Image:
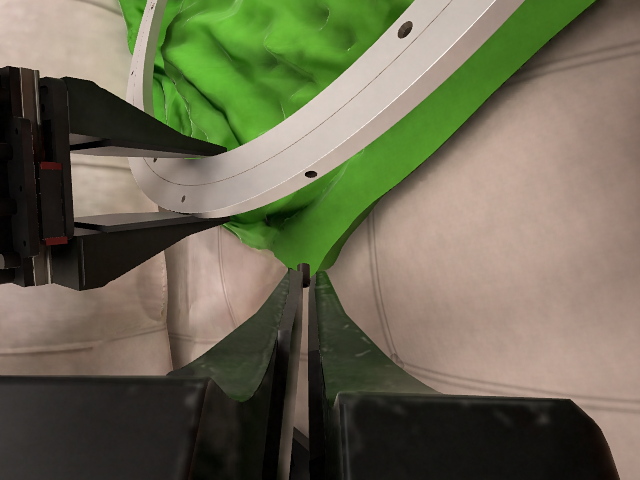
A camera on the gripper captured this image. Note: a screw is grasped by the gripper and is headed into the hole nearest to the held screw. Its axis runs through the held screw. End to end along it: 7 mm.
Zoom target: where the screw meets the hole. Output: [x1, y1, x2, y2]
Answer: [190, 130, 380, 320]
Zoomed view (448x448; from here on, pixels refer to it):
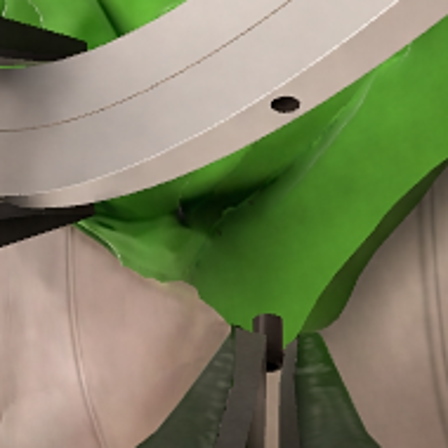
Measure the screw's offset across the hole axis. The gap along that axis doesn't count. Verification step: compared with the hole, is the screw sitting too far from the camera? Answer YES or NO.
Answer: YES
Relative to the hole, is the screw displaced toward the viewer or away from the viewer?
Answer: Away from the viewer
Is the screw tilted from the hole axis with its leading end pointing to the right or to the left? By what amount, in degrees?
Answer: 0 degrees
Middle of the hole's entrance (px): (285, 104)
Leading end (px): (267, 320)
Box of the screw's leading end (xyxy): [252, 313, 282, 326]
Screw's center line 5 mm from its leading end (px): (268, 353)
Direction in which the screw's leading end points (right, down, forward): [-0.03, -0.87, 0.49]
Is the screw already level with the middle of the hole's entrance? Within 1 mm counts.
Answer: No
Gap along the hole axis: 32.8 mm
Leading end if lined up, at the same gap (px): (291, 307)
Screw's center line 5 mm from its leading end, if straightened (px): (268, 353)
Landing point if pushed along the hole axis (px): (263, 121)
